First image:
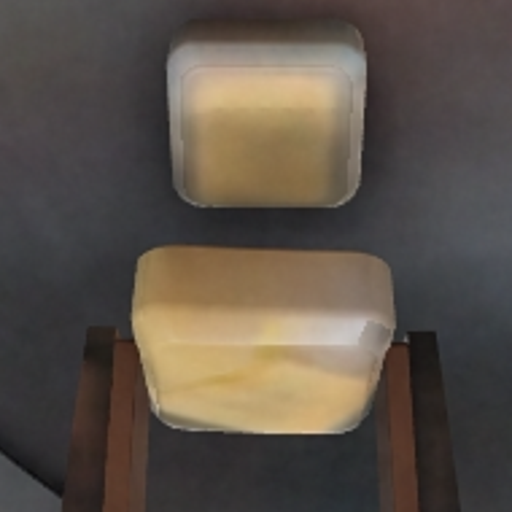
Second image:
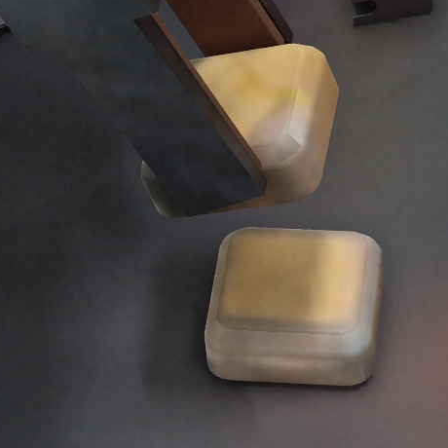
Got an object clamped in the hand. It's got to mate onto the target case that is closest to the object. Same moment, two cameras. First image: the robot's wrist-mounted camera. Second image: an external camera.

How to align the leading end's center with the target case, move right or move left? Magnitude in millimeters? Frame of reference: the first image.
0.2 mm right
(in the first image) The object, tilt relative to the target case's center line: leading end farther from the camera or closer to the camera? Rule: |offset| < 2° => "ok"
Closer
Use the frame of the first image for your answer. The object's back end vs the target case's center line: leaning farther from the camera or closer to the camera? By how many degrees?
15.9° farther
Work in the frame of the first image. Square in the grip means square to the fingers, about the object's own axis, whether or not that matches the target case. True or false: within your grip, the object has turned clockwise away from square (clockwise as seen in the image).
True
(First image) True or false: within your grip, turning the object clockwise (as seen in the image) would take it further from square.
True
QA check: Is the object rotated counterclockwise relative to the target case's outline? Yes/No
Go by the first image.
No
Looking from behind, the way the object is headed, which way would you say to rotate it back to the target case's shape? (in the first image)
Counterclockwise.
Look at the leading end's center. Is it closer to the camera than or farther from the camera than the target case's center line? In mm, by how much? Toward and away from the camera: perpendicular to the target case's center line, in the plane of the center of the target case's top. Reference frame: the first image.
6.4 mm farther
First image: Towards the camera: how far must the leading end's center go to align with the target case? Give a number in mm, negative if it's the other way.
6.4
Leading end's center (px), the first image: x=261, y=310
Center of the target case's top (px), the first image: x=266, y=140
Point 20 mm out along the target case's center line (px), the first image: x=264, y=212
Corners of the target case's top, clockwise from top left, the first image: x=174, y=61, x=358, y=63, x=349, y=211, x=182, y=209
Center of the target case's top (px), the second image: x=292, y=278
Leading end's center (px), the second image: x=250, y=151
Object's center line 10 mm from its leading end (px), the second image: x=232, y=113
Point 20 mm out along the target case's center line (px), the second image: x=287, y=208
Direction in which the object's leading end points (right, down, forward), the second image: [0.32, 0.70, 0.63]
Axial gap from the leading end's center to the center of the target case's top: 35.0 mm
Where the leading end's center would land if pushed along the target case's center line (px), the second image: x=261, y=276
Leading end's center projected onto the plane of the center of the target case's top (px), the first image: x=264, y=171
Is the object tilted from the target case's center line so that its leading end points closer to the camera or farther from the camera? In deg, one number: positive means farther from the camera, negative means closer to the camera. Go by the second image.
-3.1
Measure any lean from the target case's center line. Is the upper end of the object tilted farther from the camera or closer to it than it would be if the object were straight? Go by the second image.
farther
